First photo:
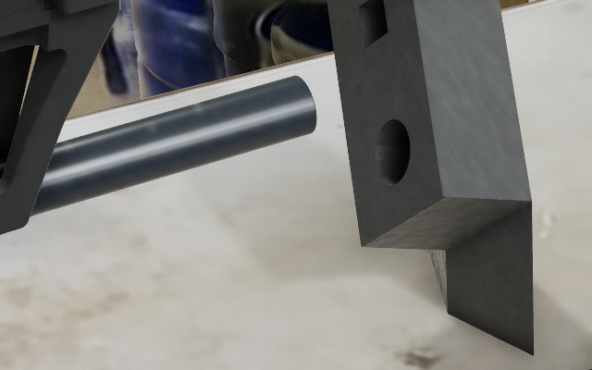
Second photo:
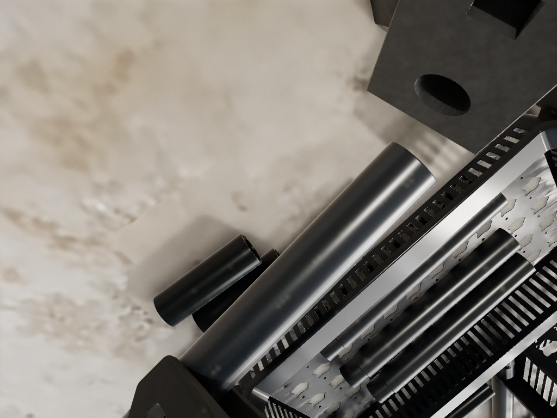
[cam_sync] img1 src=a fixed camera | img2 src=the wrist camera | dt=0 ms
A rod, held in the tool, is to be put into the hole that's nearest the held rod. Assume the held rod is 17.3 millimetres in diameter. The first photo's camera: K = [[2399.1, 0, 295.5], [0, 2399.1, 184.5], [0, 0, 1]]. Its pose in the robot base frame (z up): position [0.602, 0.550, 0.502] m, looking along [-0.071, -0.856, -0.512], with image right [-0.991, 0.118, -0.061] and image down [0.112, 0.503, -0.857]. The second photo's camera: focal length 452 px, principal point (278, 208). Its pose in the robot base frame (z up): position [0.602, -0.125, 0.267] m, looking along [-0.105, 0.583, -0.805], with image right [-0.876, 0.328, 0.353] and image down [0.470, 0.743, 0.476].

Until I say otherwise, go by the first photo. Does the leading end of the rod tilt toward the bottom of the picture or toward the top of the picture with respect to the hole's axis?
up
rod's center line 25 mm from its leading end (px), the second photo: (351, 225)
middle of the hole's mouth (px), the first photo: (392, 152)
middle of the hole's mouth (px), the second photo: (441, 95)
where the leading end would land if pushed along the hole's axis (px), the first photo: (392, 110)
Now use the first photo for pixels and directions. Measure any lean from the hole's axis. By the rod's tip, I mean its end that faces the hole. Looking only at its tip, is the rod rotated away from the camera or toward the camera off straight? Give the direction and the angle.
Toward the camera, 5°
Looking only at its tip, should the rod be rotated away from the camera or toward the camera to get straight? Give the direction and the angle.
Away from the camera, 5°
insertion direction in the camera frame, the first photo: [0.87, 0.04, 0.49]
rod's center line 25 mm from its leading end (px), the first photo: (224, 127)
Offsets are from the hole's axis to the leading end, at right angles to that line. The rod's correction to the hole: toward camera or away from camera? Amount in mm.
Toward camera, 1.3 mm.
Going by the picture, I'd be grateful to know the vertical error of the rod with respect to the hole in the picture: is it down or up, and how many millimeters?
Up, 12.0 mm
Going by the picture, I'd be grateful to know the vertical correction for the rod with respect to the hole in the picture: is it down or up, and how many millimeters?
Down, 12.0 mm
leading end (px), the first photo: (302, 104)
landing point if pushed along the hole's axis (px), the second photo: (464, 82)
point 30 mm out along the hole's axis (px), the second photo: (394, 168)
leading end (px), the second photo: (413, 162)
